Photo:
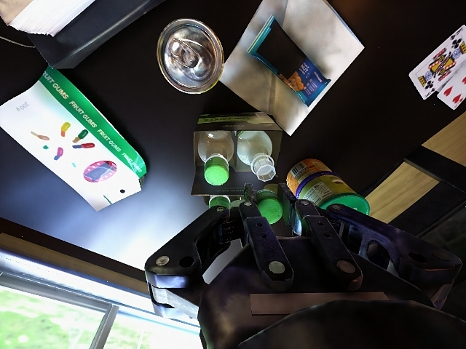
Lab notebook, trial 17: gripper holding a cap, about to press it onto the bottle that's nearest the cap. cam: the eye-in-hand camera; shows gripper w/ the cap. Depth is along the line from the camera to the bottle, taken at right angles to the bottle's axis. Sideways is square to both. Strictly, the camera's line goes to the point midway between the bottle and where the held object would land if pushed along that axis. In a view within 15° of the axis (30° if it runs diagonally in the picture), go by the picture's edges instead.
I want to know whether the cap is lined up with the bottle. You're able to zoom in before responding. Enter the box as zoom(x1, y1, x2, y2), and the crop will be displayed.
zoom(210, 130, 310, 230)
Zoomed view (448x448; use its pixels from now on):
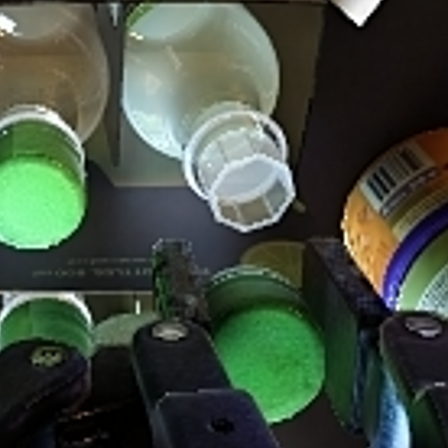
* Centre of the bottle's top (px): (251, 193)
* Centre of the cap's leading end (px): (245, 327)
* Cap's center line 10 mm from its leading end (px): (254, 347)
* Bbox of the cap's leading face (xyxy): [181, 265, 309, 387]
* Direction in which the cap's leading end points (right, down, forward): [-0.01, -0.22, 0.97]
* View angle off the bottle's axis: 33°
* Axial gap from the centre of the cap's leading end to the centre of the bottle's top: 36.7 mm
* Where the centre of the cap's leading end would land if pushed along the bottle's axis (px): (210, 231)
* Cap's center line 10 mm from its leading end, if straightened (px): (257, 360)
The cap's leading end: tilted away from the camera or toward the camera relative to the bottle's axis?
Away
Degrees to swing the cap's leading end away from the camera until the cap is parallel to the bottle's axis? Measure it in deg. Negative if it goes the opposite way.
-17
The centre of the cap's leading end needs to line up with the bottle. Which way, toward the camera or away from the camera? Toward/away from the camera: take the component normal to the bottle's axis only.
Toward
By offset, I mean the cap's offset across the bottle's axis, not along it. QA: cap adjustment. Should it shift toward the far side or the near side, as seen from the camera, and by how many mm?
Near side, 5.5 mm
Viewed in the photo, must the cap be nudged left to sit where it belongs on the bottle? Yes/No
No
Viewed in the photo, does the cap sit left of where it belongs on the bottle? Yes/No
Yes
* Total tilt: 17°
